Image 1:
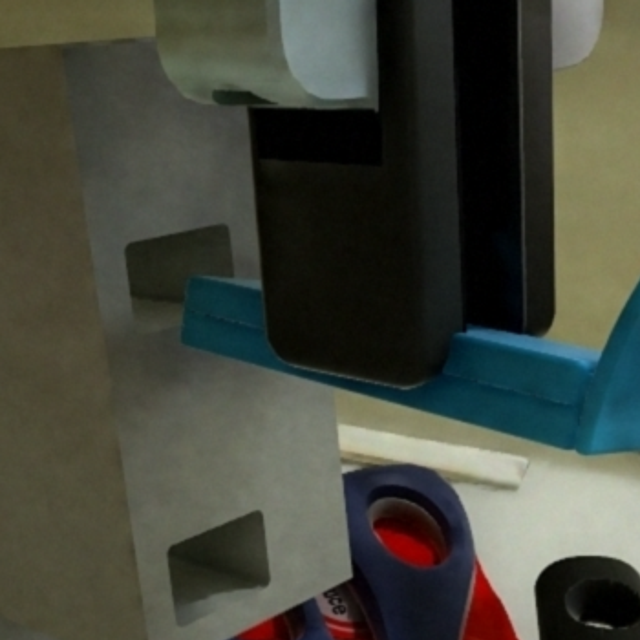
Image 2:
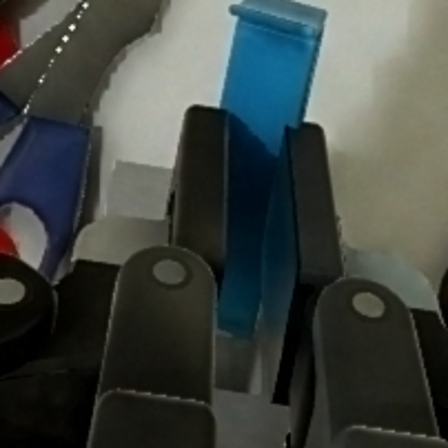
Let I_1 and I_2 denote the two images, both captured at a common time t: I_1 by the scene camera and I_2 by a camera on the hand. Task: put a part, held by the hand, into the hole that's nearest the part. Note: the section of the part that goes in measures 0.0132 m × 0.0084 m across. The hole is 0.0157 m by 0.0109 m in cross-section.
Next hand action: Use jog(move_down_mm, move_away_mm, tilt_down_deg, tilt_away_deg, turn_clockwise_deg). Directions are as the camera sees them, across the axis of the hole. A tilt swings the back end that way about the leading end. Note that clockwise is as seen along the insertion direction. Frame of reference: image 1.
jog(-3.4, -1.4, -4, -1, -14)
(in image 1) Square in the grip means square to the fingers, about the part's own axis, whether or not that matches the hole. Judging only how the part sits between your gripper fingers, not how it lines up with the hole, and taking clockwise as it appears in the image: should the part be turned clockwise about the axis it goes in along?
No
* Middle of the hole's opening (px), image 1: (183, 278)
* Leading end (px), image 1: (224, 311)
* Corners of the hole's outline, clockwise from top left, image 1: (123, 244), (228, 222), (238, 309), (136, 336)
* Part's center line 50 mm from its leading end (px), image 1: (574, 390)
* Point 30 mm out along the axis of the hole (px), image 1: (364, 296)
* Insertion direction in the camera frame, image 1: [-0.76, -0.12, 0.64]
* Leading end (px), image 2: (220, 313)
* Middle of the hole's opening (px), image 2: (215, 361)
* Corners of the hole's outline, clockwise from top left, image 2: (171, 328), (260, 342), (261, 395), (166, 381)
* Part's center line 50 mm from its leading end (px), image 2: (276, 47)
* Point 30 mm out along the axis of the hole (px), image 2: (248, 214)
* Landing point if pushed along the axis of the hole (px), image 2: (213, 343)
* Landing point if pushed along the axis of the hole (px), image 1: (189, 307)
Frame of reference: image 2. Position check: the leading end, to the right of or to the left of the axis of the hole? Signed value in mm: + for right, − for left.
-0.9
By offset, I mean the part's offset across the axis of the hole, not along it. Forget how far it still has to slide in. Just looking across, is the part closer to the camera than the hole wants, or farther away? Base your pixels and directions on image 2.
farther away
